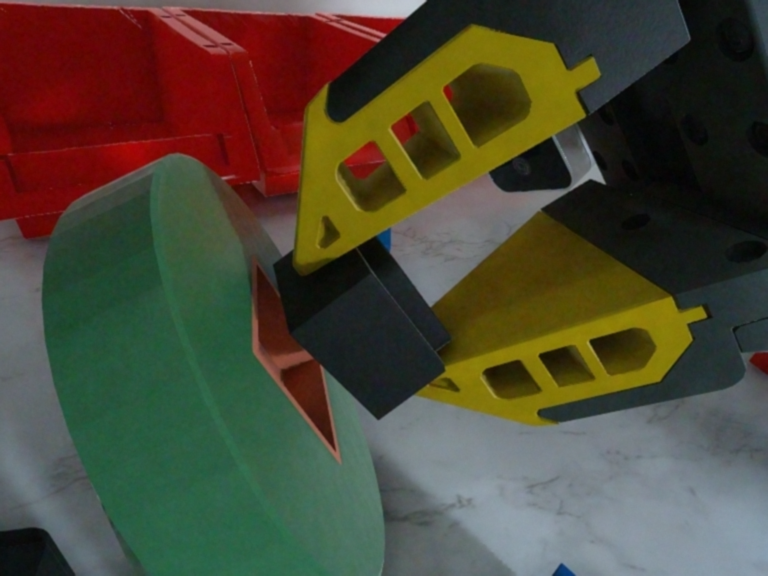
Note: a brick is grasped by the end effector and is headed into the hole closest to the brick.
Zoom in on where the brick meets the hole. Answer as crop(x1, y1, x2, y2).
crop(120, 176, 520, 576)
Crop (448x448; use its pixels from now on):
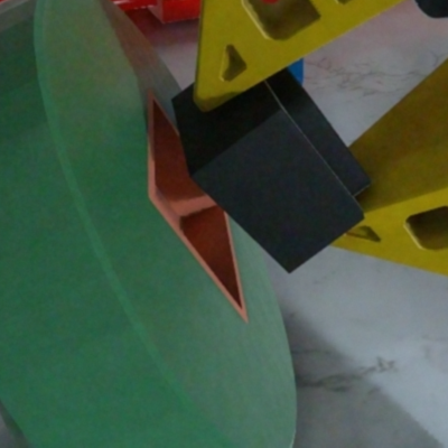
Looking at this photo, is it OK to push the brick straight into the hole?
Not yet. Swing the brick's back end 11 degrees down in the image, pivoting on its leading end. Then guide it straight in.
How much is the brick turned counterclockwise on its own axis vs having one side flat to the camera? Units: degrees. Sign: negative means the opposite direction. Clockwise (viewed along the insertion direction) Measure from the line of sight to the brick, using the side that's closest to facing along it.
33
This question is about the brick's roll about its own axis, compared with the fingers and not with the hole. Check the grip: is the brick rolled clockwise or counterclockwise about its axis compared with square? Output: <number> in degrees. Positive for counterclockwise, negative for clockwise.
10
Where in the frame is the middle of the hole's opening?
[196, 200]
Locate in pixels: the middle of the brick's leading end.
[227, 183]
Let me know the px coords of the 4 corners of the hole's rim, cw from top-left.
[152, 97], [222, 201], [242, 311], [155, 197]
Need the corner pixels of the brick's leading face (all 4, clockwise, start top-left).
[170, 98], [253, 187], [289, 275], [188, 177]
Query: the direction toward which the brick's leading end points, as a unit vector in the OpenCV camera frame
[-0.80, 0.60, 0.04]
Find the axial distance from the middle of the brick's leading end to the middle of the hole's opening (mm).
7.4
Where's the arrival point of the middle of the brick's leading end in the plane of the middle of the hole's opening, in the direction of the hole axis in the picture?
[195, 198]
